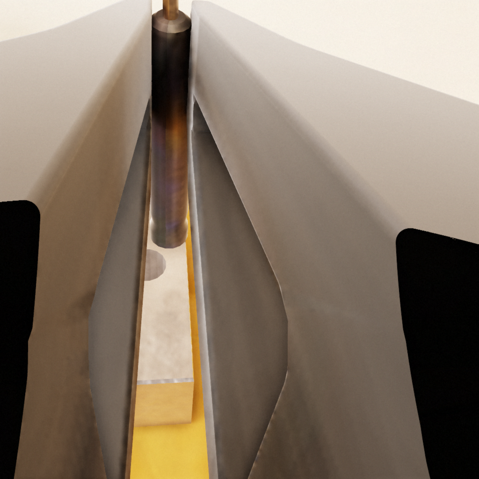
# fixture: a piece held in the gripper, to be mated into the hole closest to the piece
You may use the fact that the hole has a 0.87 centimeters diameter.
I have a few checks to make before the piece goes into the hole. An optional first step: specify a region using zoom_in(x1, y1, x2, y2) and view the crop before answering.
zoom_in(90, 130, 340, 380)
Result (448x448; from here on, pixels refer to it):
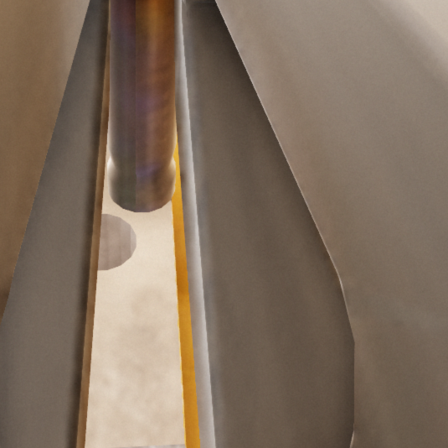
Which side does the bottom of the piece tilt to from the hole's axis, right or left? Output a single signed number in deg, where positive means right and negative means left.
0
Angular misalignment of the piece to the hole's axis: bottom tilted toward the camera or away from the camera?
away
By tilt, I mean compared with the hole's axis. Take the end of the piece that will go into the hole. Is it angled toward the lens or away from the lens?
Away from the lens
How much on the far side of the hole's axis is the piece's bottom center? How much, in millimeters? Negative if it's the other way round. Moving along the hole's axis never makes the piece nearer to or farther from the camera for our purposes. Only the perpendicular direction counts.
-3.1
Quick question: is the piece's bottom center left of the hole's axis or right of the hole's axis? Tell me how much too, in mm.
right, 4.9 mm
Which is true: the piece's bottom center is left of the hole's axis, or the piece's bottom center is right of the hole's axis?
right
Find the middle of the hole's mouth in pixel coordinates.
[99, 241]
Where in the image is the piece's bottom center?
[141, 189]
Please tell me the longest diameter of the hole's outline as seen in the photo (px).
75 px
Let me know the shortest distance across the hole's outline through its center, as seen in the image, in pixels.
57 px
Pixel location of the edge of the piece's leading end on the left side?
[107, 190]
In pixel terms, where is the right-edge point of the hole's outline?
[137, 240]
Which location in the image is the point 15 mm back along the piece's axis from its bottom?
[141, 94]
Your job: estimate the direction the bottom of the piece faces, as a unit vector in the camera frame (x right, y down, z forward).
[-0.10, 0.62, 0.78]
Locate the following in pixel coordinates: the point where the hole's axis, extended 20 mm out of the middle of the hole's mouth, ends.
[93, 122]
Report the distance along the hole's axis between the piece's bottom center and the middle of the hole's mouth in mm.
12.6 mm
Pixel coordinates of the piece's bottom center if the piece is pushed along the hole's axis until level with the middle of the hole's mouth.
[141, 260]
